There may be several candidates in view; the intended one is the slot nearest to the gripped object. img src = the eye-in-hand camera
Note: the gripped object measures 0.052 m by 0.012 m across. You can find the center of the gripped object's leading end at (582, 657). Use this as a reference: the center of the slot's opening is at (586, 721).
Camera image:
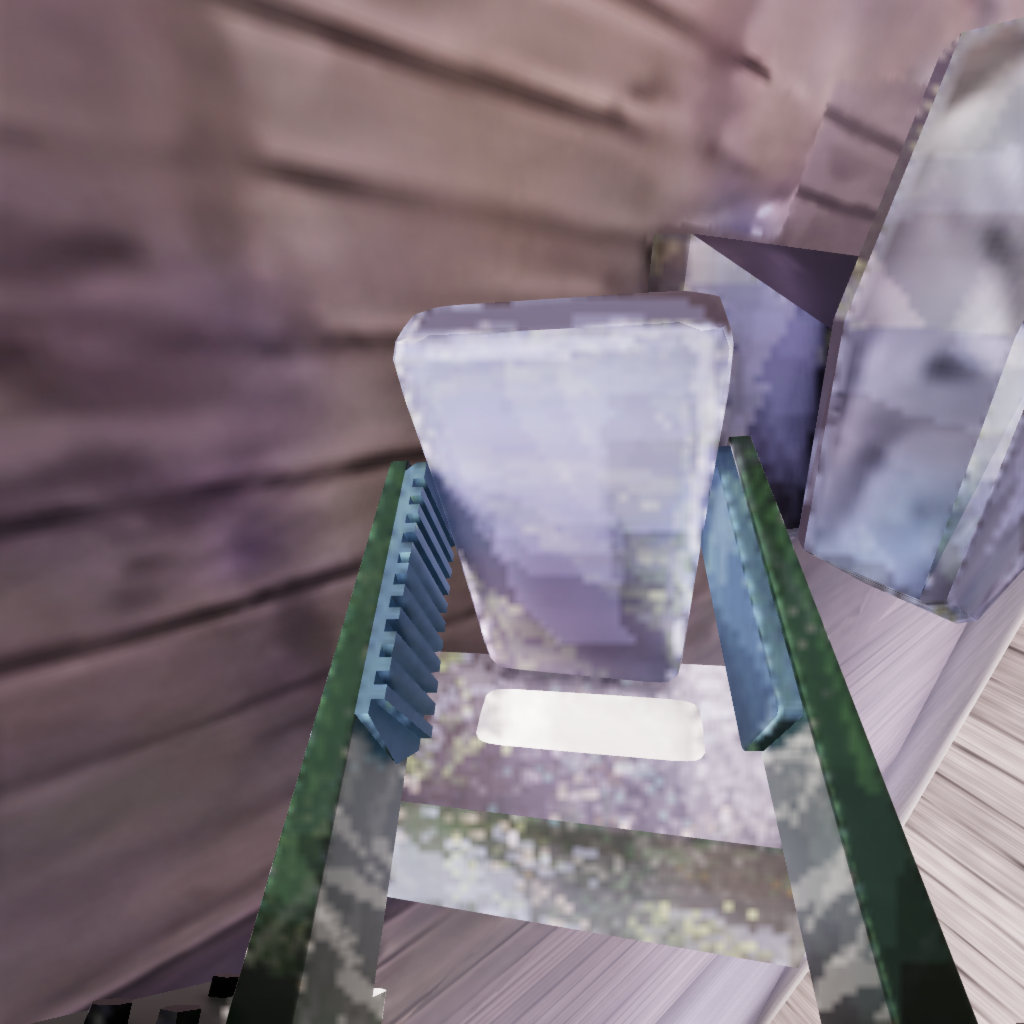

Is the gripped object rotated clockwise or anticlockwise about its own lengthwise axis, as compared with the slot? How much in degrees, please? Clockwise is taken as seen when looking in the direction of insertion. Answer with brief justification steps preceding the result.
Across its leading end, its midline runs from (498, 650) to (672, 666)
Matched to the slot, that would run from (498, 651) to (672, 664)
So it's rolled about 1° clockwise
Answer: clockwise, 1°

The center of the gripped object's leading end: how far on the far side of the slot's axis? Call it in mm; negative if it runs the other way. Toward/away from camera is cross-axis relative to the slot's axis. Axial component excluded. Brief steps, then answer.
Leading end at (582, 657), slot at (586, 721)
Gap along the axis ≈ 4.2 mm
Pushed straight in, it lands at (583, 667)
Its miss has a component of 54.1 px further from the camera
Scale that way ≈ 3.11 px/mm
Offset = 54.1 / 3.11 = 17.4 mm
Answer: 17.4

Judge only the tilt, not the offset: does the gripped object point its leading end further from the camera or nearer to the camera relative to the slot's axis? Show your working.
Leading end at (582, 657)
50 mm back along its center line: (572, 538)
If it were straight, that would be at (567, 511)
The difference has a component of 24.7 px nearer to the camera
At about 2.58 px/mm, that's 24.7 / 2.58 = 9.6 mm
Its tail end leans asin(9.6 / 50) = 11° that way, so its leading end points further from the camera
Answer: further

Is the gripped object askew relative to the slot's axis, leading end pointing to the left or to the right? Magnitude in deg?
0°

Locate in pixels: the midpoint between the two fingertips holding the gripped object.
(565, 492)

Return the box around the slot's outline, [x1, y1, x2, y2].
[472, 686, 707, 764]

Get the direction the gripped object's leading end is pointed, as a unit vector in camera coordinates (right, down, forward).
[0.14, 0.71, 0.69]

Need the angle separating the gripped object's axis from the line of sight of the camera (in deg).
30°

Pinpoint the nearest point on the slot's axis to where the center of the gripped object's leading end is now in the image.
(585, 711)
